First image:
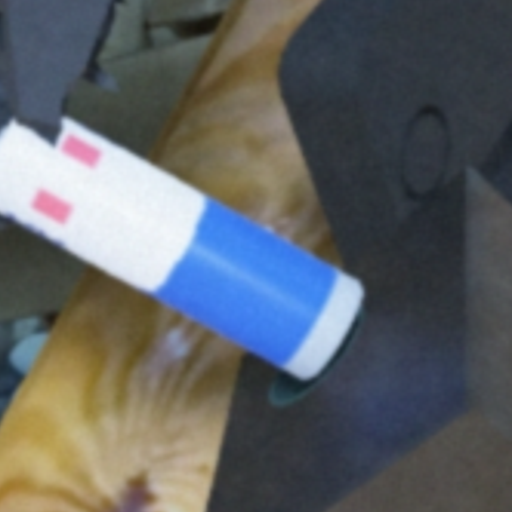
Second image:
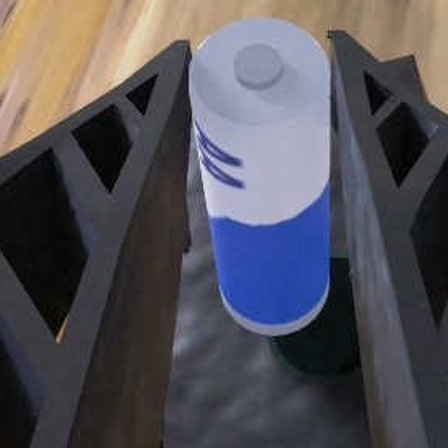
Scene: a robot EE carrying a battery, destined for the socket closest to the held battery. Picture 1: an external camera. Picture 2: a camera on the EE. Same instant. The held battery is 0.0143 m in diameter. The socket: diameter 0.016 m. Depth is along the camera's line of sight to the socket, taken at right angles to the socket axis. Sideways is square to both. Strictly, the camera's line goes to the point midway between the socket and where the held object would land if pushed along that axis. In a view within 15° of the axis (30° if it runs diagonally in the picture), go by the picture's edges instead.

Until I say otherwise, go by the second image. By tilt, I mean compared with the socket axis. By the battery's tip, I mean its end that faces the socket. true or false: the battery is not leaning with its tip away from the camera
false

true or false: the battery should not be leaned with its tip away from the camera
true

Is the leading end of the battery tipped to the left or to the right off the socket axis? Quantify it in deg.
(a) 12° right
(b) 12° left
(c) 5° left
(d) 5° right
b

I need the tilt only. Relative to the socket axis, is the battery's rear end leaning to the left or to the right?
right

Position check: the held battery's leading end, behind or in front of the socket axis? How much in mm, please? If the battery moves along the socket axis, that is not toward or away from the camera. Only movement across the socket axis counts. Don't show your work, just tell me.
6.8 mm behind

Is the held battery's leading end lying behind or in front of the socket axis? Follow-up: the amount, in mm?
6.8 mm behind

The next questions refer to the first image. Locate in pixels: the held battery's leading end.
(336,334)

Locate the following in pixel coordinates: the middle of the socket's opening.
(315,354)

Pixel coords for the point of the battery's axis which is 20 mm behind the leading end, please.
(201,259)

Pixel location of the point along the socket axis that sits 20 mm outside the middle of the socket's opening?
(207,260)

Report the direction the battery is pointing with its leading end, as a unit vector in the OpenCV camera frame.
[0.88, 0.47, 0.09]

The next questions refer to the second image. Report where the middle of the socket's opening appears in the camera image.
(330,314)

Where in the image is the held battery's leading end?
(274,285)

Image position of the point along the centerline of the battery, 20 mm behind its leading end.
(269,211)

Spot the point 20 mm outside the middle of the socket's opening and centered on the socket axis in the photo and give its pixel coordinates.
(288,243)

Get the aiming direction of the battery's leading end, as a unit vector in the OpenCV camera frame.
[0.04, 0.67, 0.74]

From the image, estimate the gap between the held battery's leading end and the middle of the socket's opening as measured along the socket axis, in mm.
2.2

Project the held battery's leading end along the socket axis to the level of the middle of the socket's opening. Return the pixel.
(279,292)

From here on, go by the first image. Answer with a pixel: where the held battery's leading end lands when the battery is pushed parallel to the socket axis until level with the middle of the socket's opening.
(348,344)

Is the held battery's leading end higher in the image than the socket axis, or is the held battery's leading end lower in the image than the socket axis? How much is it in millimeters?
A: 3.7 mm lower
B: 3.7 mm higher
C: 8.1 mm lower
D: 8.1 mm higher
B

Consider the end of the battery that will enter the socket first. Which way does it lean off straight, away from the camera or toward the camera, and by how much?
Toward the camera, 9°
